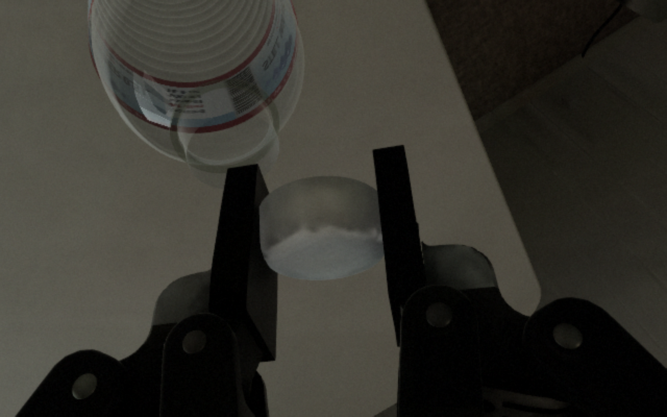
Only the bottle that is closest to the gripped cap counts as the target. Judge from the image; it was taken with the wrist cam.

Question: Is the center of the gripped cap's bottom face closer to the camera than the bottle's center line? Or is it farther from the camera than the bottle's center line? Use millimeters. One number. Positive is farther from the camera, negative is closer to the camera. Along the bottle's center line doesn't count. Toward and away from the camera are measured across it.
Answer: 7.6
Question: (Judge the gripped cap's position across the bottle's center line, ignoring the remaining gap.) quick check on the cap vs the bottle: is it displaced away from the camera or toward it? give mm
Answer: away from the camera, 7.6 mm
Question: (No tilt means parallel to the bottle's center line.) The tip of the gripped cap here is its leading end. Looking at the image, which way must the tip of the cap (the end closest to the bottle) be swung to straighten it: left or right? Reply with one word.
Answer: left
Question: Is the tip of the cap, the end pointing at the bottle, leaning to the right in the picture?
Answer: Yes
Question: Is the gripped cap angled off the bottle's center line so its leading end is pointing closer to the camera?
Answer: Yes
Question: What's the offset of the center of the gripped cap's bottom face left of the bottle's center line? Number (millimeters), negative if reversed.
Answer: -14.1
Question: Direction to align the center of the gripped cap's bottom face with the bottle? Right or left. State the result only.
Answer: Left
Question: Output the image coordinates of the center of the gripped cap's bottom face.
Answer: [321, 210]
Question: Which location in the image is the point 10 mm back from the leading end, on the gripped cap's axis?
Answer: [324, 250]
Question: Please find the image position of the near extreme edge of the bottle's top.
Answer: [217, 115]
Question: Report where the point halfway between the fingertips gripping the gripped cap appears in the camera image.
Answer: [321, 183]
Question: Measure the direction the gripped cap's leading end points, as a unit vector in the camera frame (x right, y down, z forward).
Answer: [-0.07, -0.86, 0.51]
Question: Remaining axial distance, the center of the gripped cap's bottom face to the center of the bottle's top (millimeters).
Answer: 21.2 mm
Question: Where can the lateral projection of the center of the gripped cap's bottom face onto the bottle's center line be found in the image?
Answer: [252, 210]
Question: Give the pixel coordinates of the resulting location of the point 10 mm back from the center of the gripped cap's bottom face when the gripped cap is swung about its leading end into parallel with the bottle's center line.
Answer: [336, 241]
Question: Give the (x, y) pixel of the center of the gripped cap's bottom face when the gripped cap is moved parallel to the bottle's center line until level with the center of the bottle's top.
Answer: [296, 155]
